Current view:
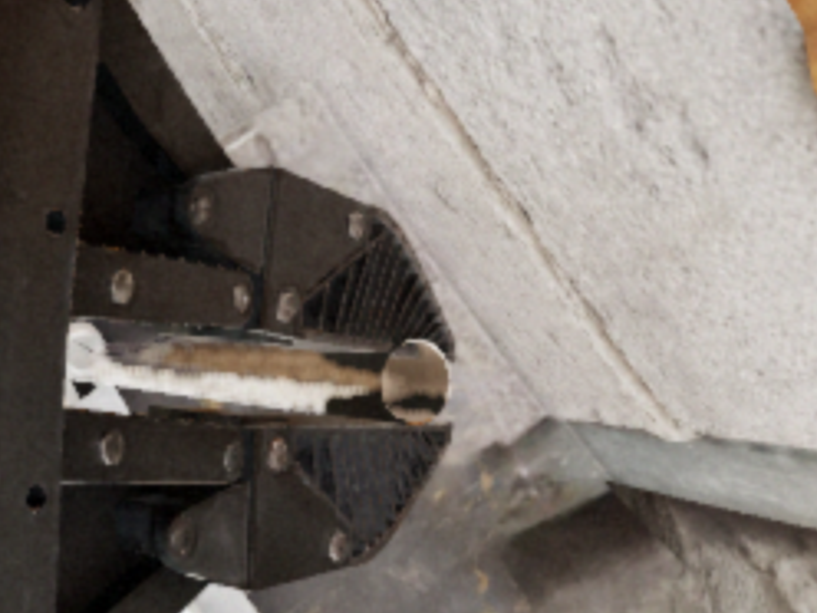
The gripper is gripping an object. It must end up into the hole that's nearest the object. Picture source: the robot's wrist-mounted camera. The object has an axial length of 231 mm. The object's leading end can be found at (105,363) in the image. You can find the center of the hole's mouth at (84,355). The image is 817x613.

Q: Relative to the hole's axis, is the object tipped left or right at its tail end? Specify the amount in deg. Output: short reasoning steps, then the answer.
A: Leading end at (105,363)
50 mm back along its center line: (140,365)
If it were straight, that would be at (113,376)
The difference has a component of 27.3 px right
At about 2.82 px/mm, that's 27.3 / 2.82 = 9.7 mm
Its tail end leans asin(9.7 / 50) = 11° that way, so its leading end points left
Final answer: 11° right
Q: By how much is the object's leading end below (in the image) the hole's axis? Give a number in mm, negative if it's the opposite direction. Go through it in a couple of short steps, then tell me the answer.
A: Leading end at (105,363), hole at (84,355)
Gap along the axis ≈ 7.9 mm
Pushed straight in, it lands at (104,361)
Its miss has a component of 6.4 px down in the image
Scale that way ≈ 2.6 px/mm
Offset = 6.4 / 2.6 = 2.5 mm
Final answer: +2.5
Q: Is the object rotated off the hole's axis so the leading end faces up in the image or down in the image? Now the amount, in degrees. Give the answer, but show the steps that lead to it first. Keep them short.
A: Leading end at (105,363)
50 mm back along its center line: (140,365)
If it were straight, that would be at (113,376)
The difference has a component of 9.6 px up in the image
At about 3.0 px/mm, that's 9.6 / 3.0 = 3.2 mm
Its tail end leans asin(3.2 / 50) = 4° that way, so its leading end points down in the image
Final answer: 4° down
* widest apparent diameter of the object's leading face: 41 px
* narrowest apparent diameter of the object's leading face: 37 px
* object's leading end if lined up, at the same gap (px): (84,357)
